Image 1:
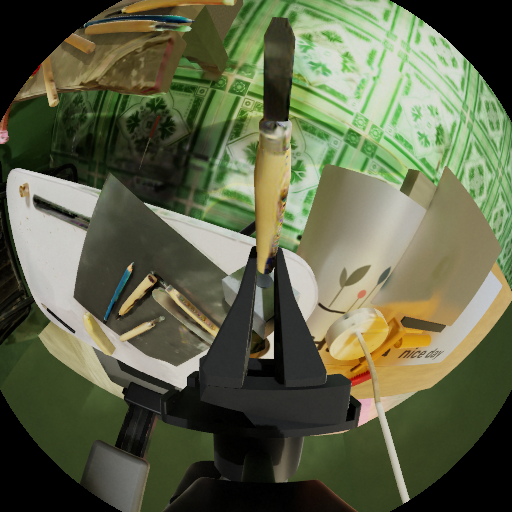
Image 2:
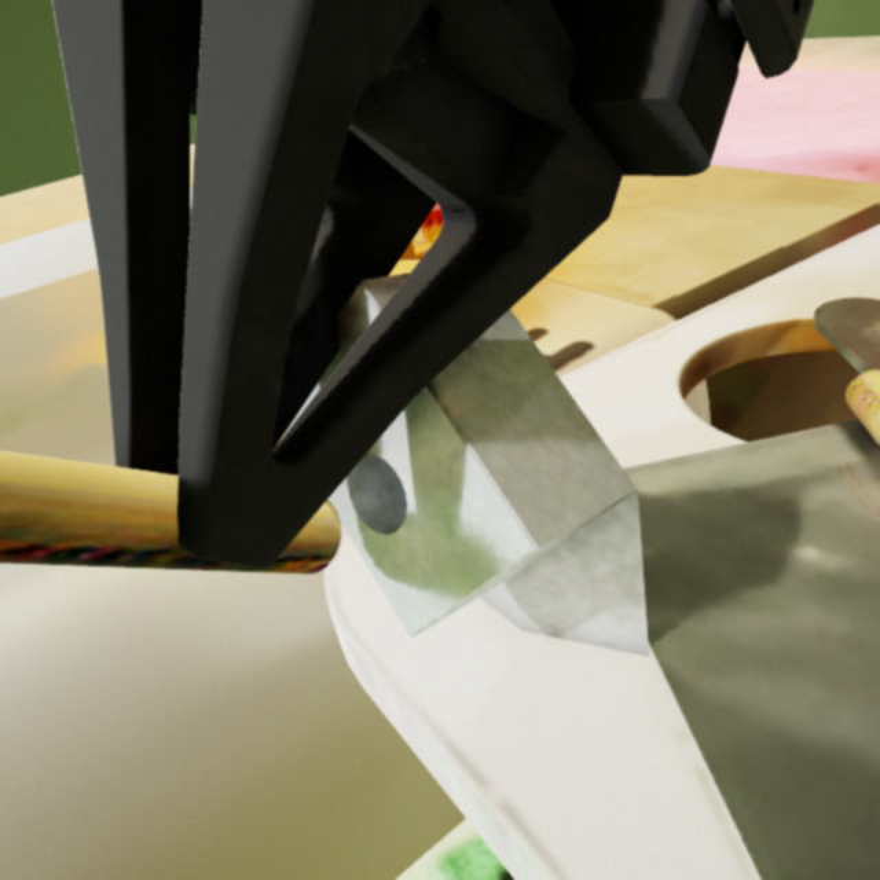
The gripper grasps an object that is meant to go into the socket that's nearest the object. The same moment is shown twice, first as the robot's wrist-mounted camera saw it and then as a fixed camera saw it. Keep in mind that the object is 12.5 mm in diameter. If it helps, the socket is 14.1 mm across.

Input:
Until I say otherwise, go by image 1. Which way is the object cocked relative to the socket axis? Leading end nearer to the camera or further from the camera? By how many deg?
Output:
Further, 24 deg
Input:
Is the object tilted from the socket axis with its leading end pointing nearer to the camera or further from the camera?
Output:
Further
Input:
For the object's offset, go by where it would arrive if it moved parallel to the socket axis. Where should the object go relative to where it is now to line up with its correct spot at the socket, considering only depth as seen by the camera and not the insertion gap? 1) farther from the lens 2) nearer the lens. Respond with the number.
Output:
2
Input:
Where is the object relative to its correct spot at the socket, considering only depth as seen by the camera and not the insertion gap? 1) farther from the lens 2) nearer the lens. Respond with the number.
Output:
1
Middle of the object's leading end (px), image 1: [265, 266]
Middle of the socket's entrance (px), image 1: [264, 281]
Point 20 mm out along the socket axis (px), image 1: [265, 262]
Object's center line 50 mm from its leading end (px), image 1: [268, 232]
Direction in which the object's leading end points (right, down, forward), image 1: [0.02, 0.39, 0.92]
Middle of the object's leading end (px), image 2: [315, 534]
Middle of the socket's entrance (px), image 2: [376, 494]
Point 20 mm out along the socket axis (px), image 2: [283, 533]
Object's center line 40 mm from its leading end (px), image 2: [82, 513]
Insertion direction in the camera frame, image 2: [0.66, -0.25, 0.71]
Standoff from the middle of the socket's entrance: 13 mm
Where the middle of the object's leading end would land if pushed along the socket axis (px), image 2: [375, 508]
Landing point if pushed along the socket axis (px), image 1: [264, 278]
